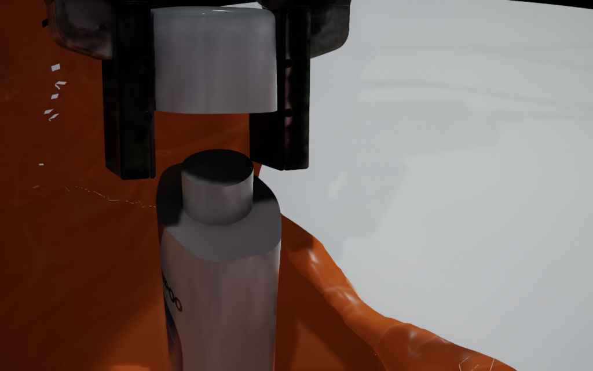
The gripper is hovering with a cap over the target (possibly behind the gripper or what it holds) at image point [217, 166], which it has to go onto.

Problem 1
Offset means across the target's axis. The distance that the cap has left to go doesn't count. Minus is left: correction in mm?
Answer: 3 mm
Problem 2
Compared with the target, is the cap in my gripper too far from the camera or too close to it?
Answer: It's too close to the camera.
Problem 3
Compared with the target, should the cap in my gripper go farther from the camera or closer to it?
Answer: It should go farther from the camera.
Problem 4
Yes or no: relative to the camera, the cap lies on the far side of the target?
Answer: No
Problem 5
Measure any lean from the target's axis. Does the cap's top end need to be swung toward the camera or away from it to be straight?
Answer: The top end needs to be swung toward the camera.
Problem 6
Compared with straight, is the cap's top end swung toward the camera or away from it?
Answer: The top end is swung away from the camera.
